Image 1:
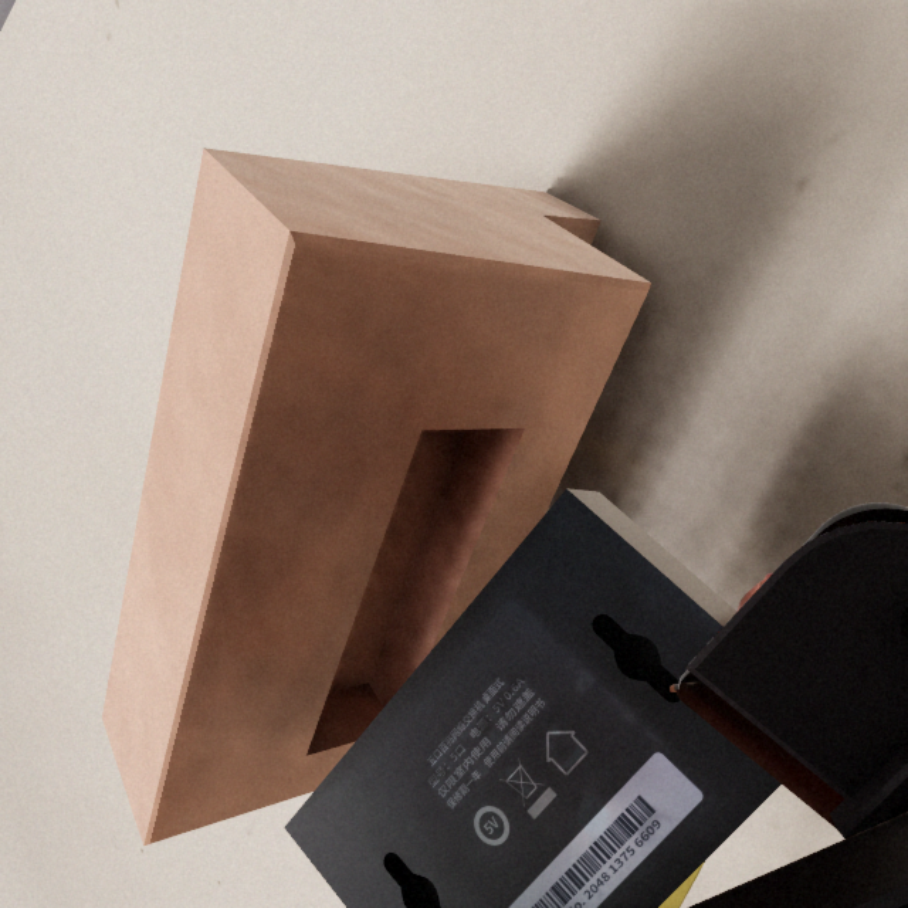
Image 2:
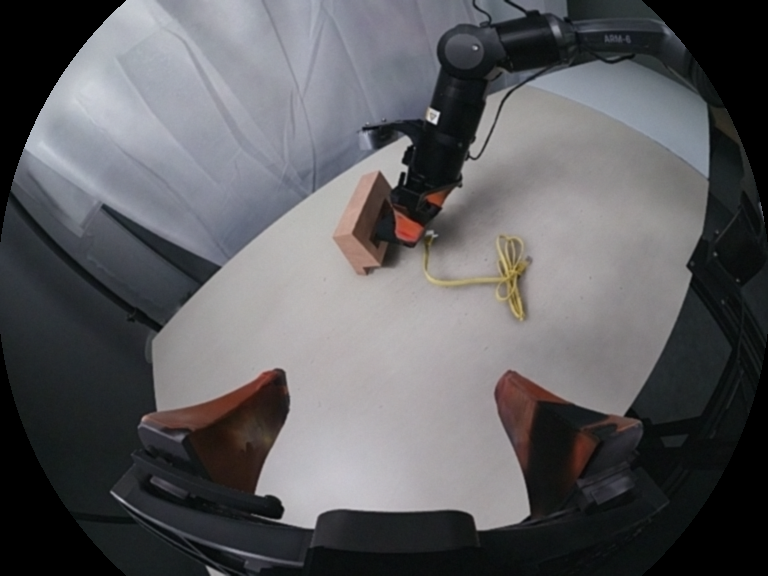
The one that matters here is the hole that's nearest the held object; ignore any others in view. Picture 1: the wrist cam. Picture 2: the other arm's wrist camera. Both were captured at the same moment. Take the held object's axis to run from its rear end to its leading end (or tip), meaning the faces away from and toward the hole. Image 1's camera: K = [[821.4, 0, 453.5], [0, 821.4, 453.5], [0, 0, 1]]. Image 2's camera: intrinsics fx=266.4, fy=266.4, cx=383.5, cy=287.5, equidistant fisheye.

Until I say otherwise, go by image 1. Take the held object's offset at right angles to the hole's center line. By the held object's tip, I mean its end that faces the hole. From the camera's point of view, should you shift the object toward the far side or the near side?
The far side
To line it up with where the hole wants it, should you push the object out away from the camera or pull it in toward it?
Push out
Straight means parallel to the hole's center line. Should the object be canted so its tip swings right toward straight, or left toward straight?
Right
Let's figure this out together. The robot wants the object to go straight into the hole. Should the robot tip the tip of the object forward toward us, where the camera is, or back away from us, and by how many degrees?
Back away from us, 19 degrees.
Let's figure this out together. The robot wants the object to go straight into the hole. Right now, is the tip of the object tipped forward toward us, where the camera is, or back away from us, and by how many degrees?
Forward toward us, 19 degrees.
